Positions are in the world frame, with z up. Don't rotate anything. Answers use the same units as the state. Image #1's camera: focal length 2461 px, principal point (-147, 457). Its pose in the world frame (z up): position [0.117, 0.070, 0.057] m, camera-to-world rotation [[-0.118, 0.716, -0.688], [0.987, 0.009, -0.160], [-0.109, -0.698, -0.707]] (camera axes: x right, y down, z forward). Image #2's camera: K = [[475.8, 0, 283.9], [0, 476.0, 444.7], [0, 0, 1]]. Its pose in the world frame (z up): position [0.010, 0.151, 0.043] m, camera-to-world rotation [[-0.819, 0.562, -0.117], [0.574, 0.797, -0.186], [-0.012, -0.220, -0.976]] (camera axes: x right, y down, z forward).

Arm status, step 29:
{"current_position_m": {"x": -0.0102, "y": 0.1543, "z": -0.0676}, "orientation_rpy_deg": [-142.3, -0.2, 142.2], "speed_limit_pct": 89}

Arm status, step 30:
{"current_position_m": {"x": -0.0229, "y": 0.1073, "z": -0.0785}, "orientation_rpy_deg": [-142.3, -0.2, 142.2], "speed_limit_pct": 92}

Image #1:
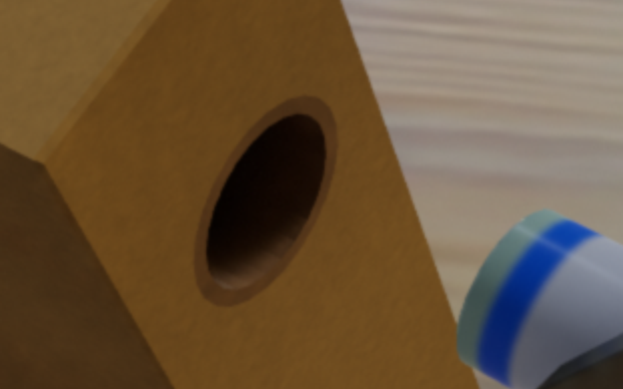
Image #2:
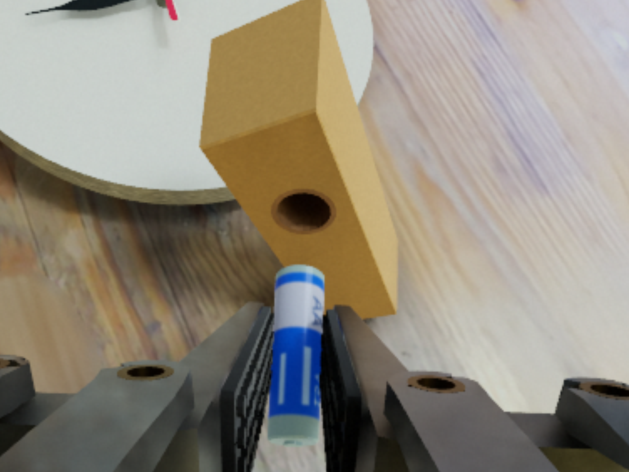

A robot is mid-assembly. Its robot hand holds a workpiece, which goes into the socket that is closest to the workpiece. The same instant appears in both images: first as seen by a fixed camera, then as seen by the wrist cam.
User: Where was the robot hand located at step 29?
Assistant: {"x": -0.0102, "y": 0.1543, "z": -0.0676}
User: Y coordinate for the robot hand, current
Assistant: 0.1073
